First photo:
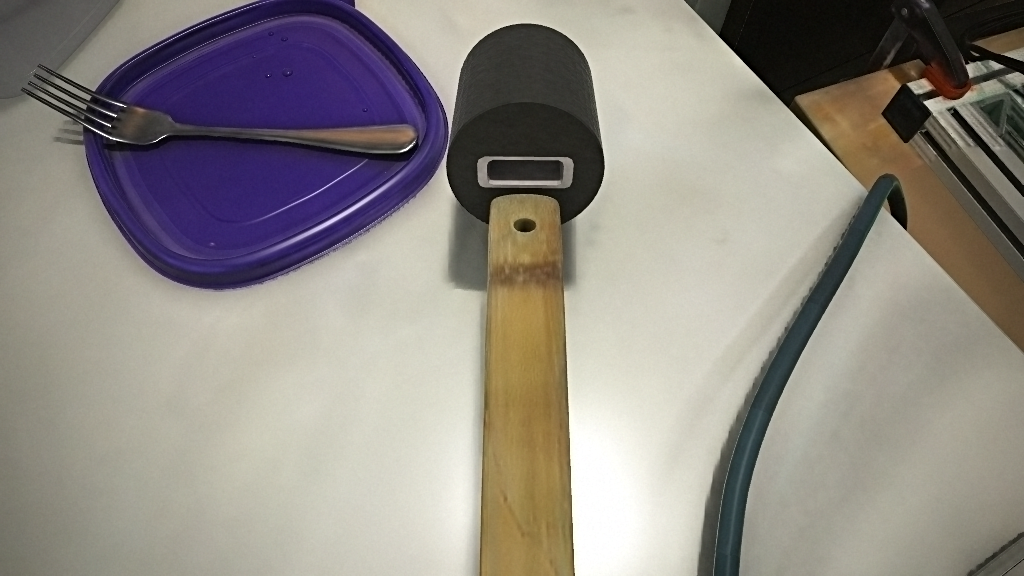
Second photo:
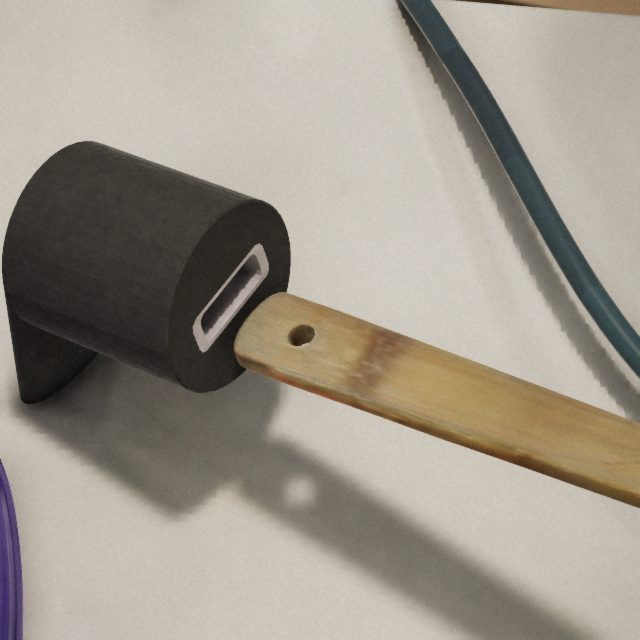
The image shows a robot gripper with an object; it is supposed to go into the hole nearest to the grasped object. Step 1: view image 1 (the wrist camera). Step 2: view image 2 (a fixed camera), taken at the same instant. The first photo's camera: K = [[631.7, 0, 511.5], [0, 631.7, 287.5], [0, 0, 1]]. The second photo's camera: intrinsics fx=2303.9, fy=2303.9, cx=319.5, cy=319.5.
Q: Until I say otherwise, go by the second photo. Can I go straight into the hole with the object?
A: Not yet. Shift the object 5.2 mm toward the top of the picture and 8.5 mm to the near side. Then slide it straight in.
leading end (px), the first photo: [524, 200]
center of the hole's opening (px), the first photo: [525, 172]
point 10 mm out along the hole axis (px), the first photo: [525, 189]
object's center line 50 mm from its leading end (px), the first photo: [524, 298]
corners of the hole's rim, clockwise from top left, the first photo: [486, 159], [564, 160], [562, 185], [487, 184]
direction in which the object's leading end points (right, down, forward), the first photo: [0.01, -0.70, 0.71]
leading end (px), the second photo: [249, 324]
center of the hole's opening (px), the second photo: [231, 297]
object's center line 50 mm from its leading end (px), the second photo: [396, 379]
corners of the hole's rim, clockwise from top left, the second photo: [254, 250], [263, 275], [208, 344], [198, 319]
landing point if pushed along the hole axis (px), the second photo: [239, 320]
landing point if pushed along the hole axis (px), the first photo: [524, 195]
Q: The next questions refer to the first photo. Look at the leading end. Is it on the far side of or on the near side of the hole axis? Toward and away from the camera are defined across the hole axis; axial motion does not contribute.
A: far side
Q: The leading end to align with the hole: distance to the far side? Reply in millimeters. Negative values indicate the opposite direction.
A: -10.0
